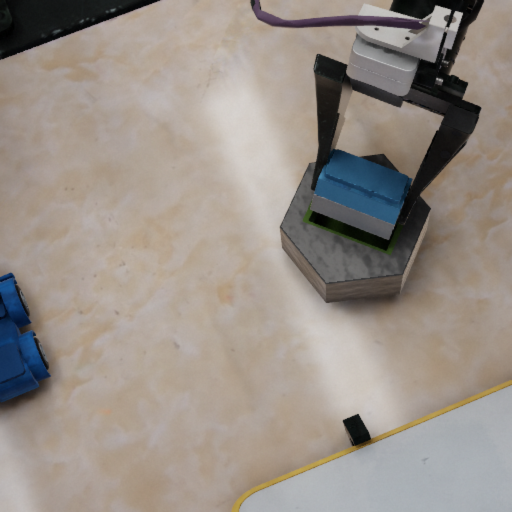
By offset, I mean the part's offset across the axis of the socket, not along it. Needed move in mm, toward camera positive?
1.6 mm
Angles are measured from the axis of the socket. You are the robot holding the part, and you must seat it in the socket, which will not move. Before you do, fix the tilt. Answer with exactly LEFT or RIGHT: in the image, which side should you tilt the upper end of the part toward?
LEFT
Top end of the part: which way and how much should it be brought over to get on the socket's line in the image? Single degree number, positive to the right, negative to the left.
-9.7°
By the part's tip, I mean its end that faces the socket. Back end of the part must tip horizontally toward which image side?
Left
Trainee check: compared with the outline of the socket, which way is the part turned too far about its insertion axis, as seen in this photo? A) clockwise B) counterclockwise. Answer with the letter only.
B
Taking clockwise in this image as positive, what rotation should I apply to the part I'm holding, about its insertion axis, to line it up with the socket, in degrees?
+2.1°
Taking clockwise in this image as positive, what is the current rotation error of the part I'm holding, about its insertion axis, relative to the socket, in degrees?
-2.1°
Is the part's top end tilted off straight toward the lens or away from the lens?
Away from the lens, 15.7 degrees.
